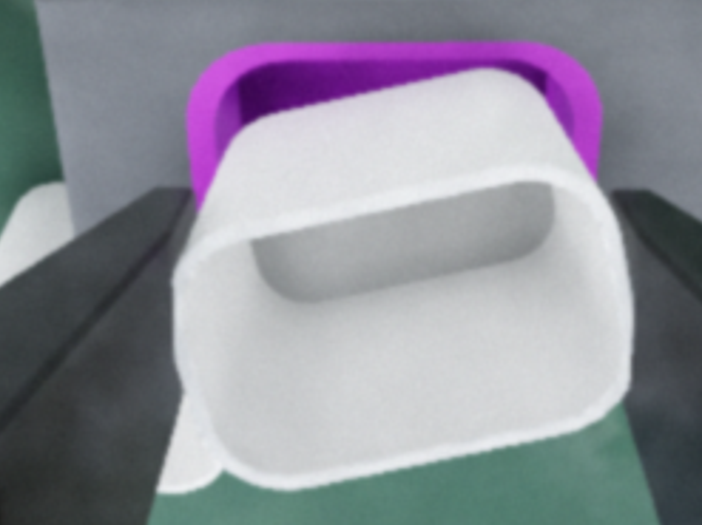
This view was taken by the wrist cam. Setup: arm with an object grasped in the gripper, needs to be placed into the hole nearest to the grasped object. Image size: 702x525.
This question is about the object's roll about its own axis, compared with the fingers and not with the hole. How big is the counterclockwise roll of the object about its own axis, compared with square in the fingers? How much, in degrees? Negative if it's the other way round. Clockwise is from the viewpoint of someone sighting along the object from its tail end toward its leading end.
13

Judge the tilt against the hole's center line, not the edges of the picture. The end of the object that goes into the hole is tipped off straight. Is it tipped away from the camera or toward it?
away

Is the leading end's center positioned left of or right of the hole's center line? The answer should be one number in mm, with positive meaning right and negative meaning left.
0.0

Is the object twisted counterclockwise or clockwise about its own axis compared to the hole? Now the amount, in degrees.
counterclockwise, 12°

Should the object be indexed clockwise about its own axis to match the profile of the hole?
yes

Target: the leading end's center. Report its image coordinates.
(395, 192)

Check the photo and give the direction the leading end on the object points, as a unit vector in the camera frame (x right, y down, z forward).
[-0.02, -0.26, 0.96]

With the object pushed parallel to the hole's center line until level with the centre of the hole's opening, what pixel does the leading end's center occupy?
(395, 169)
